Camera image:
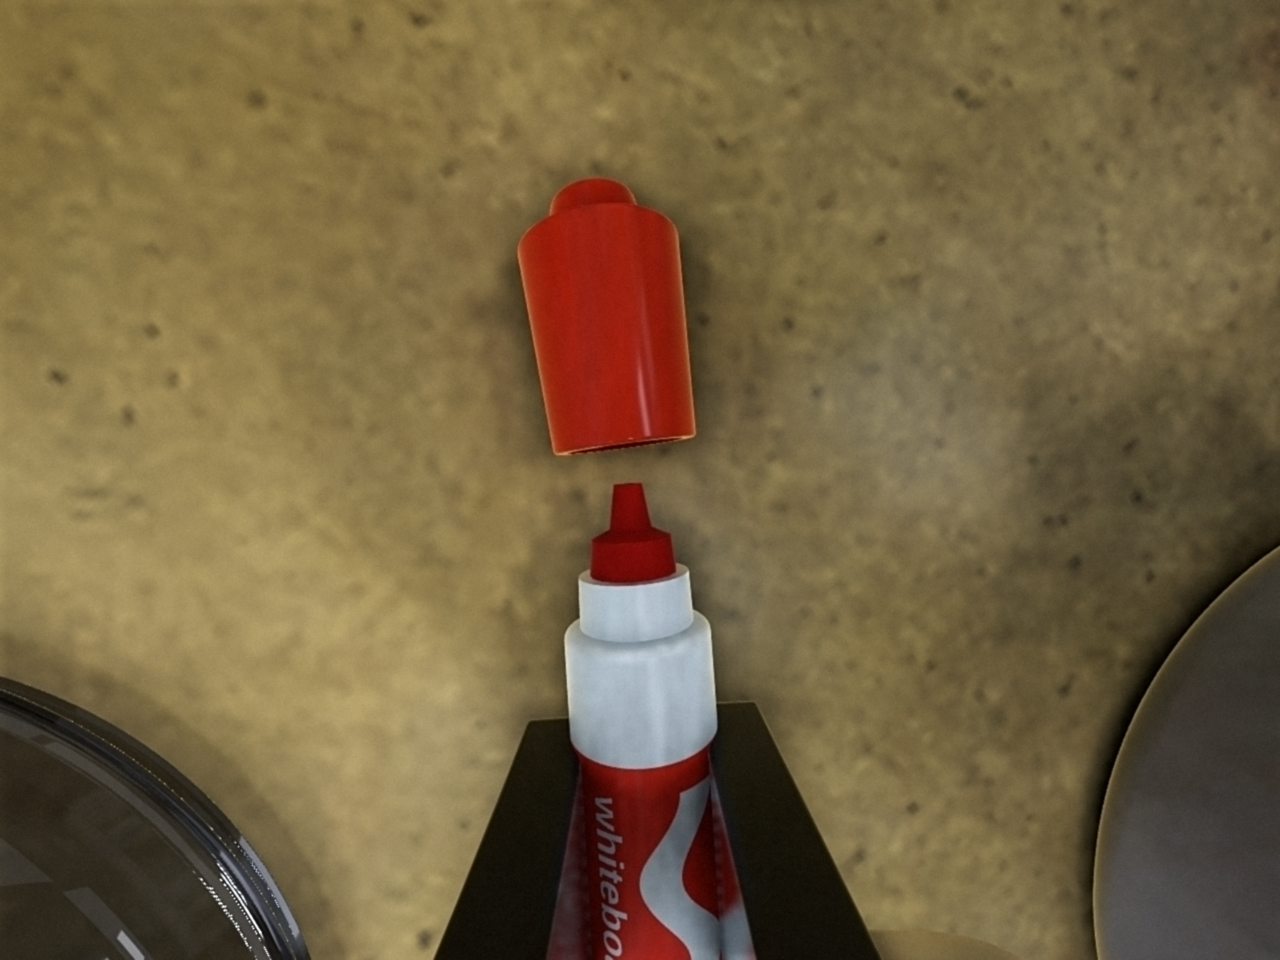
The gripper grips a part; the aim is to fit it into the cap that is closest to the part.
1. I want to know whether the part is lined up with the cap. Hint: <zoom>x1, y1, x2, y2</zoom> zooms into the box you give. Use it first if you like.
<zoom>430, 420, 810, 800</zoom>
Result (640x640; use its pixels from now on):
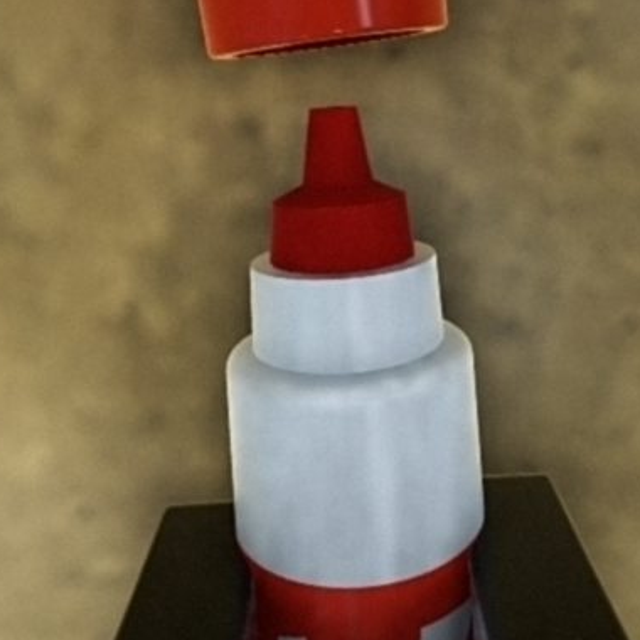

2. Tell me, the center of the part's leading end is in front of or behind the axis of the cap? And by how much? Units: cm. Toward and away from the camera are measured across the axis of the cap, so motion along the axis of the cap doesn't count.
Unclear from this view: somewhere between 0.40 cm in front and 0.90 cm behind. I'd look again from closer, or from another side.

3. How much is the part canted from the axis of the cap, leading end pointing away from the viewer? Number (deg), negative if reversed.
1

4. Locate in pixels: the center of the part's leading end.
(332, 107)

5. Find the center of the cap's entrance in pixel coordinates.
(329, 43)

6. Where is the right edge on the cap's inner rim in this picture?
(425, 30)

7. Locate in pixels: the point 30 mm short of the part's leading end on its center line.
(362, 550)

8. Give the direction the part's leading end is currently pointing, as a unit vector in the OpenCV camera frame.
[-0.07, -1.00, -0.02]

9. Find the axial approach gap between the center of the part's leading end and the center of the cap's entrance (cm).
0.43 cm

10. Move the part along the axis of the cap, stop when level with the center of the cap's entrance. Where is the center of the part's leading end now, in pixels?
(324, 43)

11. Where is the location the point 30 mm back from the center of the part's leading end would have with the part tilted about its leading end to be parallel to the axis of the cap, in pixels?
(391, 542)
